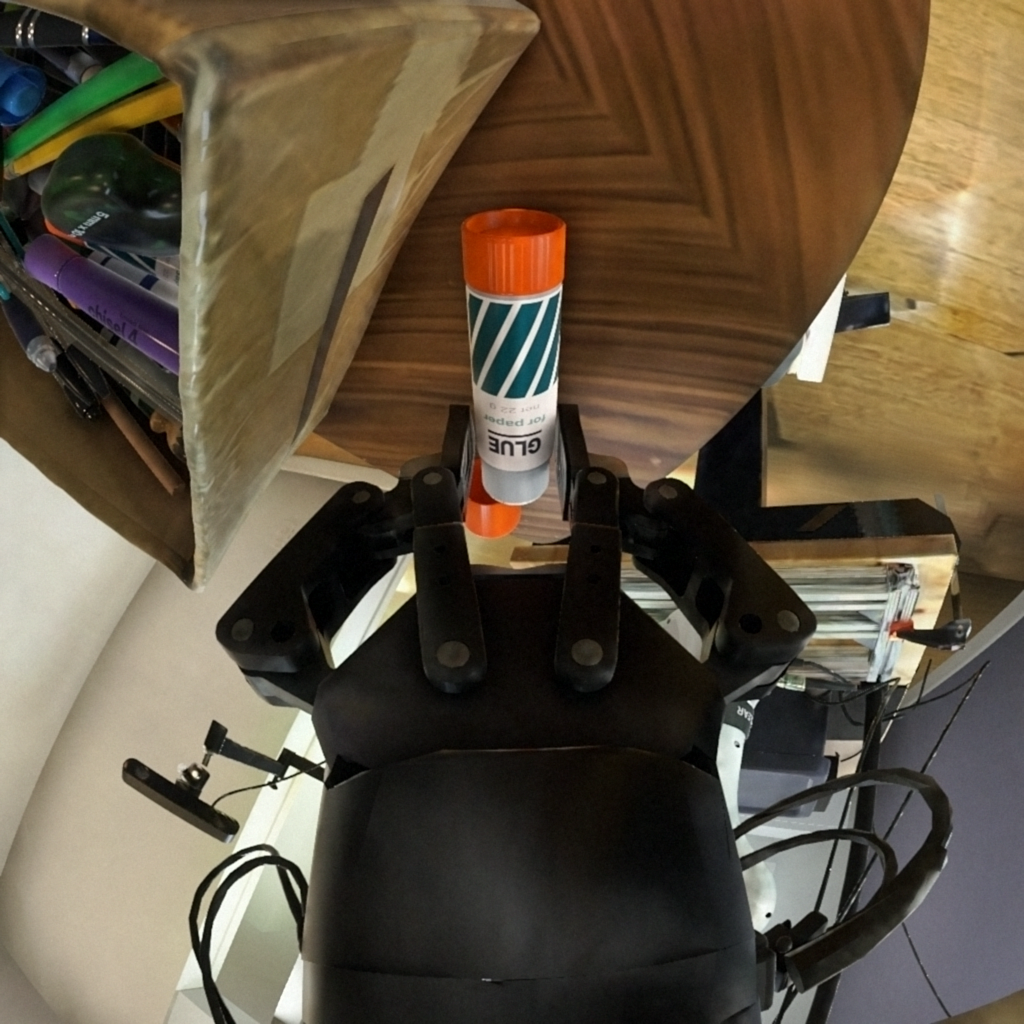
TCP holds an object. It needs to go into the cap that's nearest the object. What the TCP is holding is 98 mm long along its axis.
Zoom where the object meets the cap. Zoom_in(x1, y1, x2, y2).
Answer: zoom_in(320, 330, 720, 730)
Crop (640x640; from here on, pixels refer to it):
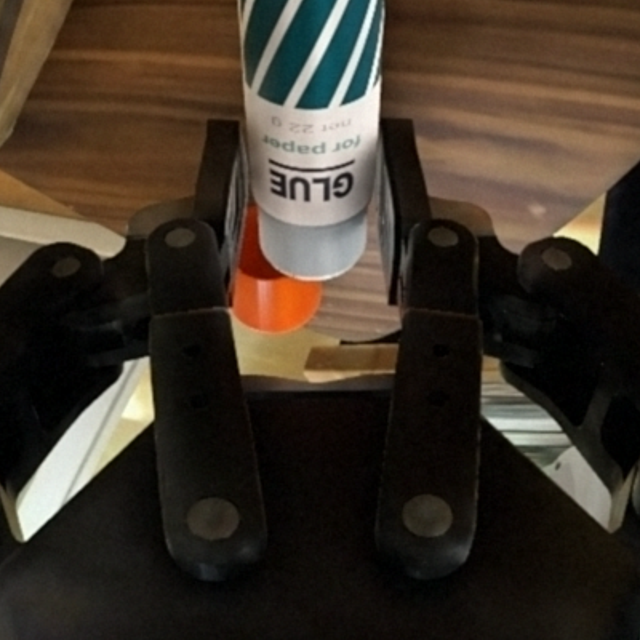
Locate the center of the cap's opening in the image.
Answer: x=271, y=239
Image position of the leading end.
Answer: x=313, y=247
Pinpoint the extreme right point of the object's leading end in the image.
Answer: x=361, y=246
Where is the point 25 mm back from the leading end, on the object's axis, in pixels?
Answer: x=312, y=164
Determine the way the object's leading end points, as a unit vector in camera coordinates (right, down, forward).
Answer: [0.01, 0.67, 0.75]
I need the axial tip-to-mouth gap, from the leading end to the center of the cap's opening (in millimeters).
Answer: 17.2
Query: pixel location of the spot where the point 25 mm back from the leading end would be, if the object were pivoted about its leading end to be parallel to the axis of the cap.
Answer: x=313, y=172
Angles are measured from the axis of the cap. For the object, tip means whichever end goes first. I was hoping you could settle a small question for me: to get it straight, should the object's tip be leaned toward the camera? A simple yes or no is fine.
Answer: No
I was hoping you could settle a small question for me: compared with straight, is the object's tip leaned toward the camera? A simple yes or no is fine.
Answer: Yes
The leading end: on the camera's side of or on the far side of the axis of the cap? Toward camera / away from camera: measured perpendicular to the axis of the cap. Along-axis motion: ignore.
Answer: Camera's side
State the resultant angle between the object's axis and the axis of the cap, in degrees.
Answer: 6
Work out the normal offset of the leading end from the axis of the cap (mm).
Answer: 20.1
